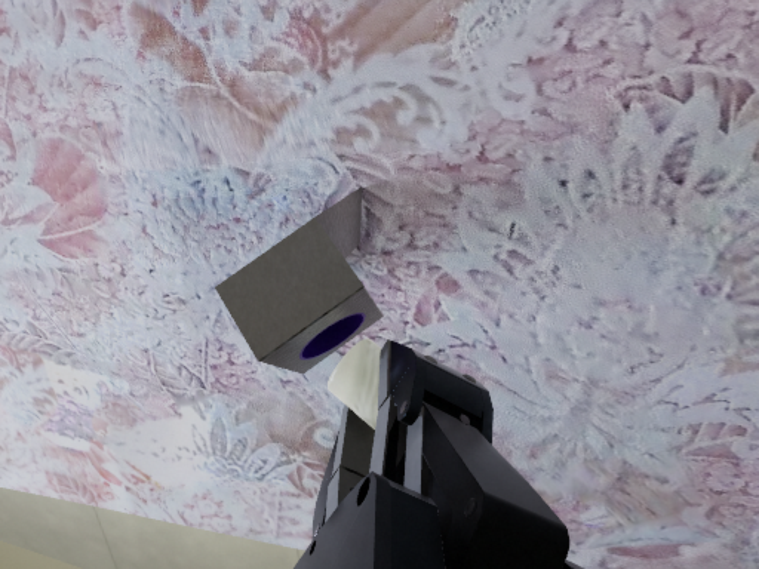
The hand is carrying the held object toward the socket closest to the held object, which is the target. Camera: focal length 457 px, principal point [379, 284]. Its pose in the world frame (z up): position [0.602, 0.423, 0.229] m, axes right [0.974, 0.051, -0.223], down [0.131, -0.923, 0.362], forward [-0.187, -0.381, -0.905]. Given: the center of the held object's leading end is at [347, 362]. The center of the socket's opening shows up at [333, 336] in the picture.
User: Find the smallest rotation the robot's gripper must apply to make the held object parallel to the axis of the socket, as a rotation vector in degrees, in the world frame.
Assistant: [-1, -10, -12]

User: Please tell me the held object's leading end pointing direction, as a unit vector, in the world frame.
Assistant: [-0.88, 0.39, -0.28]

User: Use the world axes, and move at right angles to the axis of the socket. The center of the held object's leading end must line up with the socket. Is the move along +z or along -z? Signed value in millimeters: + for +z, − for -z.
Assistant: 1

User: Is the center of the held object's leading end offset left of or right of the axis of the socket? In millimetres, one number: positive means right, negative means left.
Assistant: -1

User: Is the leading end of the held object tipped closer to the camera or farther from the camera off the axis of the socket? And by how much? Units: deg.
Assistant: Farther, 1°

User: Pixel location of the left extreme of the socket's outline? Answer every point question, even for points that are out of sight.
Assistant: [302, 357]

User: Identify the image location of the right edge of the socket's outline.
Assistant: [363, 316]

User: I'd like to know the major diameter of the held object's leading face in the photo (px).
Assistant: 64 px

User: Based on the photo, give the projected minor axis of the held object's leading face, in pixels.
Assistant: 14 px

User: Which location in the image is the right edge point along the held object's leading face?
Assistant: [368, 337]

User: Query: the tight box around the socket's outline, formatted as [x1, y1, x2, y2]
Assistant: [302, 314, 363, 358]

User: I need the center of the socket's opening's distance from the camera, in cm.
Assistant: 18.8 cm

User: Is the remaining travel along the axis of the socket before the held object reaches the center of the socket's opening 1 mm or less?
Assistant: No

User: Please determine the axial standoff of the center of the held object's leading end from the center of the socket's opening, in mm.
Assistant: 12 mm

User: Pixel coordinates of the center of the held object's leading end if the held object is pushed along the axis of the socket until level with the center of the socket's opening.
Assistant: [332, 338]

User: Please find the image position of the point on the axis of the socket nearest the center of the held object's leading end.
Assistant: [348, 360]

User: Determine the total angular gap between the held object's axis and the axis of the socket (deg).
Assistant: 16°
